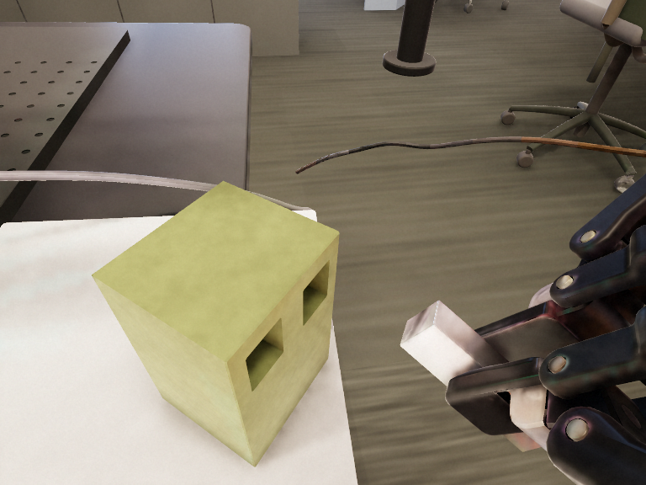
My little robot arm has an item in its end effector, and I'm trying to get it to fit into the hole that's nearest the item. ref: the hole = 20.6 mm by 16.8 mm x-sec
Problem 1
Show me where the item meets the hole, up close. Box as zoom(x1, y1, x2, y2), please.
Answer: zoom(250, 180, 540, 470)
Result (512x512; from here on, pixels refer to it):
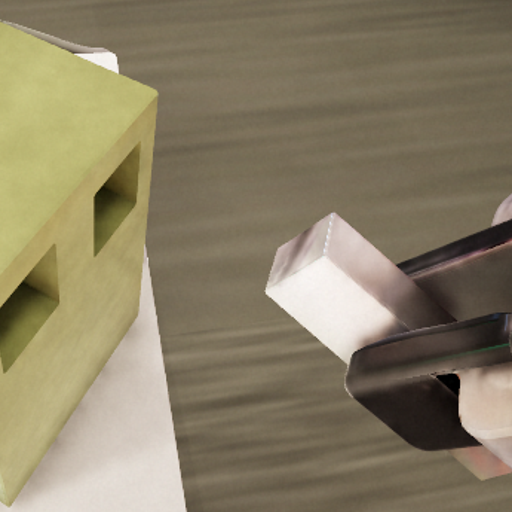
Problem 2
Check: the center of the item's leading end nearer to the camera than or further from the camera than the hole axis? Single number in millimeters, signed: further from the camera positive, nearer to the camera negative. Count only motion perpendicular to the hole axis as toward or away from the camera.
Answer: 7.2
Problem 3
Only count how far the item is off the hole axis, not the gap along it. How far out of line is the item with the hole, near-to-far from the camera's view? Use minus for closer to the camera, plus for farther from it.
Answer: +7.2 mm
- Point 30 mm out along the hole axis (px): (254, 270)
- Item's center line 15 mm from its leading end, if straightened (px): (373, 288)
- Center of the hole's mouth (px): (117, 200)
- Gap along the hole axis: 35.1 mm
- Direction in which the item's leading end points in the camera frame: [-0.75, -0.66, -0.06]
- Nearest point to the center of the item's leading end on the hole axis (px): (280, 283)
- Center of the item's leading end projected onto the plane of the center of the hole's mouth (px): (141, 174)
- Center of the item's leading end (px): (297, 251)
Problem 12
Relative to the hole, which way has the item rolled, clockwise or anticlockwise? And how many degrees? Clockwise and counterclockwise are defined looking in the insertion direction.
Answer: 12° clockwise
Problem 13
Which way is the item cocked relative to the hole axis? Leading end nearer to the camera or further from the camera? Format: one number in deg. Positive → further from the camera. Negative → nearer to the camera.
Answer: -26
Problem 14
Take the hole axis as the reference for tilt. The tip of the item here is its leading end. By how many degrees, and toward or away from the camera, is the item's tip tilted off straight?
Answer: 26 degrees, toward the camera.
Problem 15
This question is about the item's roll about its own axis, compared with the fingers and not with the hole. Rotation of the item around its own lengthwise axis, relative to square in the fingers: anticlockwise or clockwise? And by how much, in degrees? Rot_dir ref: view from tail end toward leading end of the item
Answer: 11° clockwise
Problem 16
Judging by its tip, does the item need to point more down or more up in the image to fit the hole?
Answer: down
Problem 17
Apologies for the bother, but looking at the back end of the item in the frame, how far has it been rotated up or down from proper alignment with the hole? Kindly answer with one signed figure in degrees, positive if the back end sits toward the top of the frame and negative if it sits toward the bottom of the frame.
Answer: -14°
